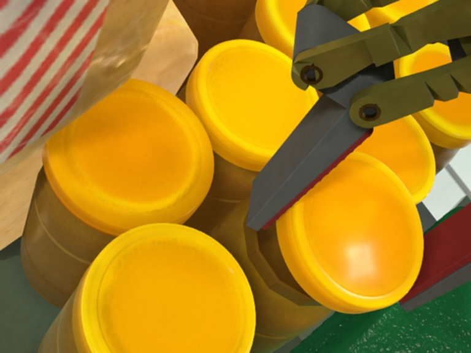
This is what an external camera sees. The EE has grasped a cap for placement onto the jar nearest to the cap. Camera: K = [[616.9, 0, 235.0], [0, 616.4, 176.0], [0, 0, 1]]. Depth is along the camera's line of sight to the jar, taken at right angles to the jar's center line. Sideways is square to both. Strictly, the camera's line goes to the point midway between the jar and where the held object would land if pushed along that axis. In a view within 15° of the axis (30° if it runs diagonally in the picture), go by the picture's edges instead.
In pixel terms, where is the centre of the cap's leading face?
[344, 232]

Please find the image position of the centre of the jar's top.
[312, 235]

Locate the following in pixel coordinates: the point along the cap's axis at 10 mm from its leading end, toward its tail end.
[362, 225]

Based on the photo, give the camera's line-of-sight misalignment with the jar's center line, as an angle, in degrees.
38

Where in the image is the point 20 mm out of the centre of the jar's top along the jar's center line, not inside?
[340, 215]

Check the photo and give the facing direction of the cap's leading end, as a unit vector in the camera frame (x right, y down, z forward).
[-0.46, 0.30, 0.83]

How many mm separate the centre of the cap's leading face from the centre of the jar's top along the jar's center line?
14.0 mm

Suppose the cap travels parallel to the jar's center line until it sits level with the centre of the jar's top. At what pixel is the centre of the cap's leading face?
[324, 245]

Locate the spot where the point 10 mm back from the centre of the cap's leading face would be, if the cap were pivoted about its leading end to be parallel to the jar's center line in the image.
[360, 222]

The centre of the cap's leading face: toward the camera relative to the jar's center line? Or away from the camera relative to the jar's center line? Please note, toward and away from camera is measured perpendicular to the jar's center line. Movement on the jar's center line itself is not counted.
away

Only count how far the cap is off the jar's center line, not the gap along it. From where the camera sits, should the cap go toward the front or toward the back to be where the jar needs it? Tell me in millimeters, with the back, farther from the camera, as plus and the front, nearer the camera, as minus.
-2.3 mm

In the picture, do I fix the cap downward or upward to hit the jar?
Fix it upward in the picture.

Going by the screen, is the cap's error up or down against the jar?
The error is down on the screen.

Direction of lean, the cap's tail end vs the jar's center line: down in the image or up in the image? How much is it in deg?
8° down

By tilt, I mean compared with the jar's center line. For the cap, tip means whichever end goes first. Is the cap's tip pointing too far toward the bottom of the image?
No
